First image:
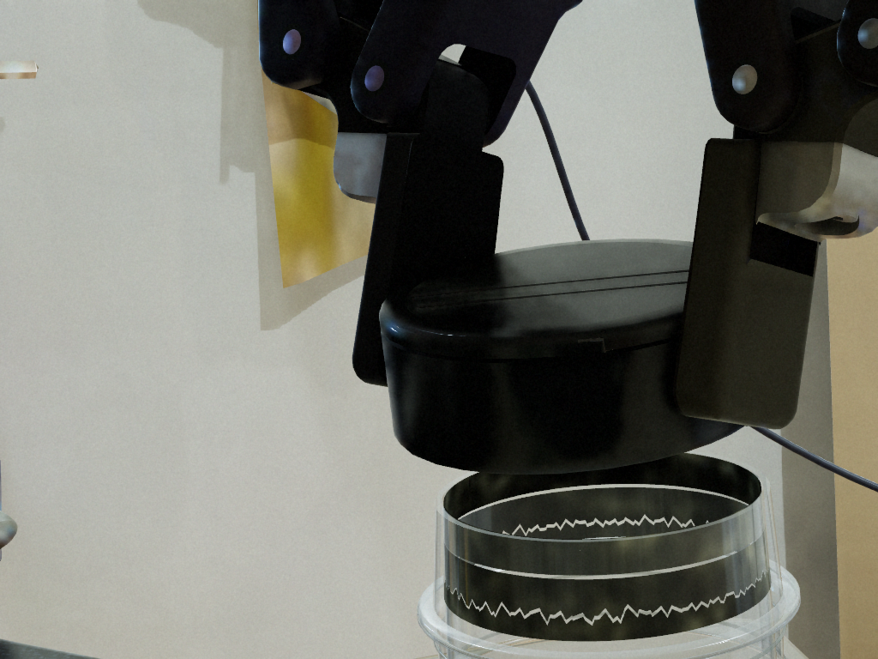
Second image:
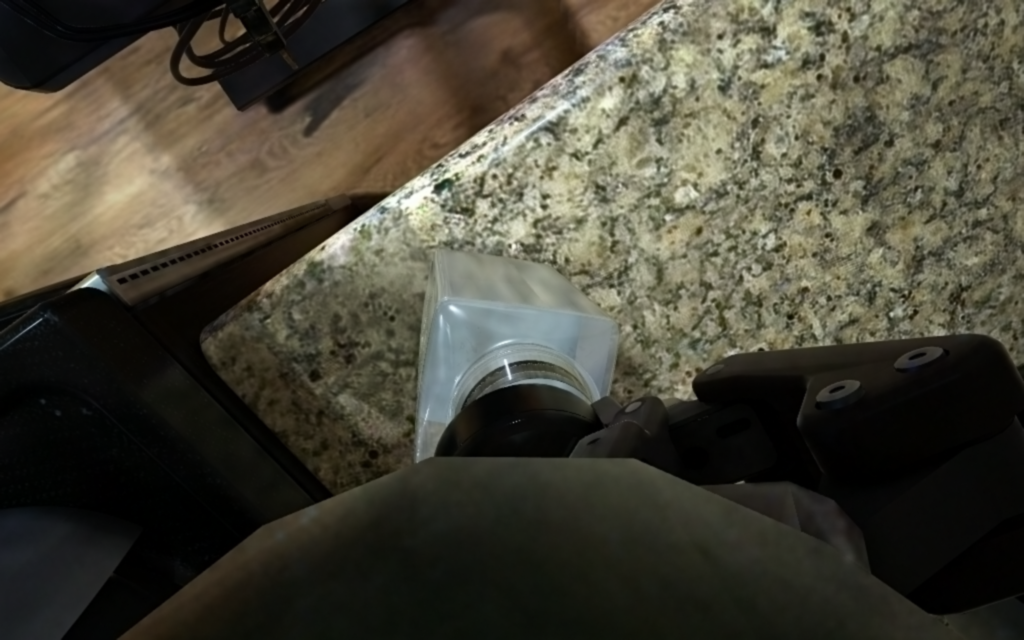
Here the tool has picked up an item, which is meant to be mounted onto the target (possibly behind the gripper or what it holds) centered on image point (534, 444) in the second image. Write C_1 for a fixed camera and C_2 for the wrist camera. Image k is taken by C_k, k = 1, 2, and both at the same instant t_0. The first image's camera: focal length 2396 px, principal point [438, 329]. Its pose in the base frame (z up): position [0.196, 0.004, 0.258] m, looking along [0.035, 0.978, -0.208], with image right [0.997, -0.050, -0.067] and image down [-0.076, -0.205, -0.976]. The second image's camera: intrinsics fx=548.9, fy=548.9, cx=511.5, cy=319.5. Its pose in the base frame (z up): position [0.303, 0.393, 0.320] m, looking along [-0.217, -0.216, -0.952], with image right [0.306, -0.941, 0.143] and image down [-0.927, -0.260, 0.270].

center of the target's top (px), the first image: [601, 491]
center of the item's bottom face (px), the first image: [580, 412]
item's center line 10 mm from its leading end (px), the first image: [573, 346]
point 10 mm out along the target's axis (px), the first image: [598, 424]
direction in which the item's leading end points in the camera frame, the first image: [0.12, 0.96, 0.26]
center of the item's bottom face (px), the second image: [522, 463]
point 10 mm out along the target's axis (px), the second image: [540, 460]
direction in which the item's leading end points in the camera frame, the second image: [-0.18, -0.33, 0.93]
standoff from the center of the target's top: 10.7 mm
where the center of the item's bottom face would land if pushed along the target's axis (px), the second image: [517, 446]
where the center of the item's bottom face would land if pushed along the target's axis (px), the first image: [584, 483]

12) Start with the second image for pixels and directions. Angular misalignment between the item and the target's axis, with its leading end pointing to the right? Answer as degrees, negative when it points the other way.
-1

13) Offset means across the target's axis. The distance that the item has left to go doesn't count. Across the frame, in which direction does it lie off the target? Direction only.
left

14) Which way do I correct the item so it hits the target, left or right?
right

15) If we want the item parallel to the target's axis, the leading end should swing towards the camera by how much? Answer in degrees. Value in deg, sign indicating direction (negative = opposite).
-4

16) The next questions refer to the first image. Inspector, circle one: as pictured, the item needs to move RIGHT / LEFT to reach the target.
Right

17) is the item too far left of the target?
yes
